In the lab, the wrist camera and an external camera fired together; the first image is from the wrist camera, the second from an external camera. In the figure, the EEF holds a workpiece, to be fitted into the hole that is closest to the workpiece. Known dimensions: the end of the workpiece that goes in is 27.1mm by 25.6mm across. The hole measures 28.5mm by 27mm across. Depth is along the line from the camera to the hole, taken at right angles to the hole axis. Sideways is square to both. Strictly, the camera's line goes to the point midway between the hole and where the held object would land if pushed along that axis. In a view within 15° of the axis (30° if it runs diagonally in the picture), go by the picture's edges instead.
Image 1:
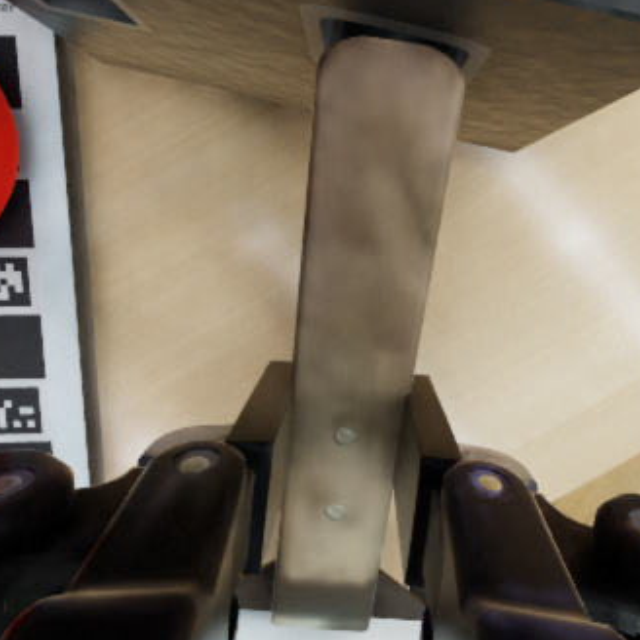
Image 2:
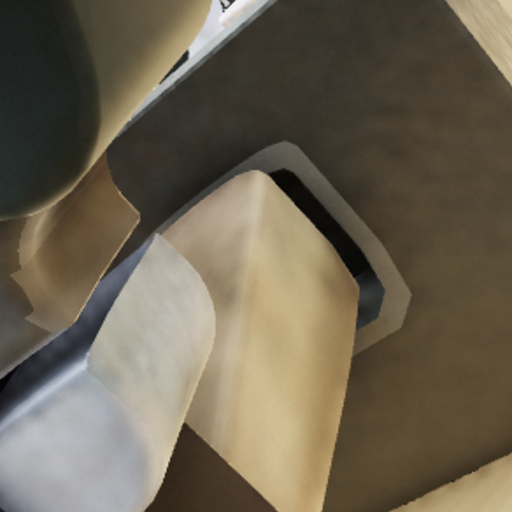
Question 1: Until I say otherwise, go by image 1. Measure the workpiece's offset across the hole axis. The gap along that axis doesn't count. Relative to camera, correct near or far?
Far
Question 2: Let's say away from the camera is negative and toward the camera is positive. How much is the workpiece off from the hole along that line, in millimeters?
+4 mm
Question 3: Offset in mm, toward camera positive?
4 mm
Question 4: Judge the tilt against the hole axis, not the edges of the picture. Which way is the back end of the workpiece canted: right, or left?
It's canted right.
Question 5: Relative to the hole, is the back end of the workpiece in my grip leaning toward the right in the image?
Yes
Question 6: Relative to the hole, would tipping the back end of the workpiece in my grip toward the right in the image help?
No
